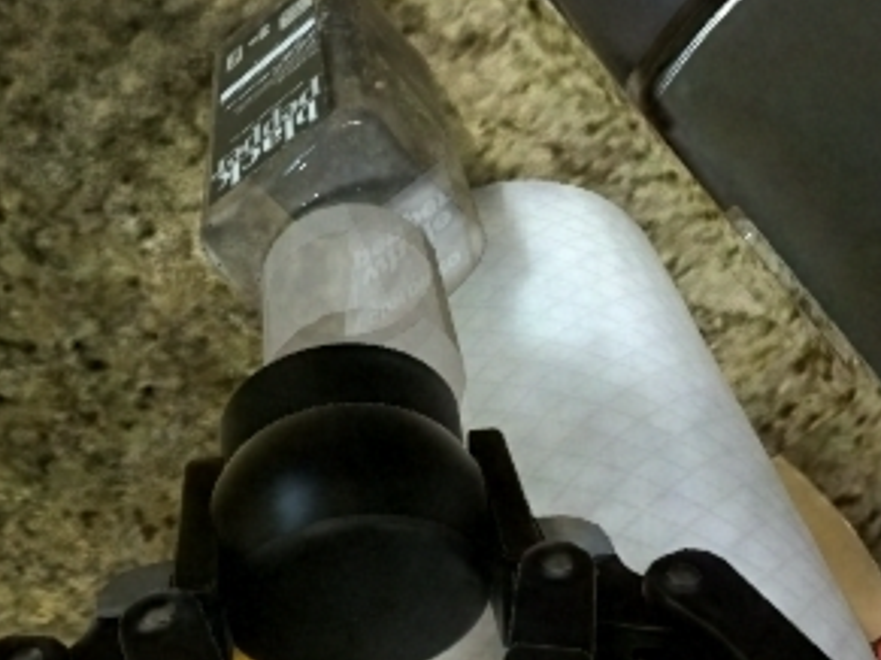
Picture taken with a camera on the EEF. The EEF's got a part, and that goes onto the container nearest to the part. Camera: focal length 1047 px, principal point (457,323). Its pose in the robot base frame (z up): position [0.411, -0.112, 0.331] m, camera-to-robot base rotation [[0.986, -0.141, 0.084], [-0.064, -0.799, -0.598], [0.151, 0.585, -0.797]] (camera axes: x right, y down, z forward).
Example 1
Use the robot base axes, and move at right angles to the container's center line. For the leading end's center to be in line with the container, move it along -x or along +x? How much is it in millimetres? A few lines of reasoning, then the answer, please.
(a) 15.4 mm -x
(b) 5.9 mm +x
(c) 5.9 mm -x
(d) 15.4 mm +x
Move right ≈ 5.8 mm, along [1.00, -0.04, 0.00]
Move farther from the camera ≈ -2.1 mm, along [-0.04, -1.00, 0.00]
x: 5.8 × 1.0 + -2.1 × -0.04 = 5.9 mm
=> b
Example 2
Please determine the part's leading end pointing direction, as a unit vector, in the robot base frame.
[0.00, 0.08, -1.00]
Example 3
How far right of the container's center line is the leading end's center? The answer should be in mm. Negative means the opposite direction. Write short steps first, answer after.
Leading end at (341,431), container at (365,390)
Gap along the axis ≈ 9.3 mm
Pushed straight on, it lands at (338,401)
Its miss has a component of 28.4 px left
Scale that way ≈ 4.88 px/mm
Offset = 28.4 / 4.88 = 5.8 mm
=> -5.8
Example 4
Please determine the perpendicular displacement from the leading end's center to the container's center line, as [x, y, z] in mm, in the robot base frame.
[5.9, 1.8, 0.0]
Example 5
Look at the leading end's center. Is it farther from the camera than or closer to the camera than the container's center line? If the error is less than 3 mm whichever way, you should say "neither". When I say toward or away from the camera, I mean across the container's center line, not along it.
neither
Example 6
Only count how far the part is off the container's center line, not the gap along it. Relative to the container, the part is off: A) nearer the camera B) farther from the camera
B
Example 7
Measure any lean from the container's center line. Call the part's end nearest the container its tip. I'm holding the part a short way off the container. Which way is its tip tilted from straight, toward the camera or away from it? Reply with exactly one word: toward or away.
toward
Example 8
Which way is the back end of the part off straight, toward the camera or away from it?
Away from the camera, by 5°.
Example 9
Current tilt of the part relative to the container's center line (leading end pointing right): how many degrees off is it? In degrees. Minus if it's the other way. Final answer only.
0
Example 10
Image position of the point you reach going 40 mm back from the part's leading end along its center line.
(358,601)
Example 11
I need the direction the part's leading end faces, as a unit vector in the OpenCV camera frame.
[-0.16, -0.65, 0.75]
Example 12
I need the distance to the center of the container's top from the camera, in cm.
21.7 cm
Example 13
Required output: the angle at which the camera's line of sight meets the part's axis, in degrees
46°
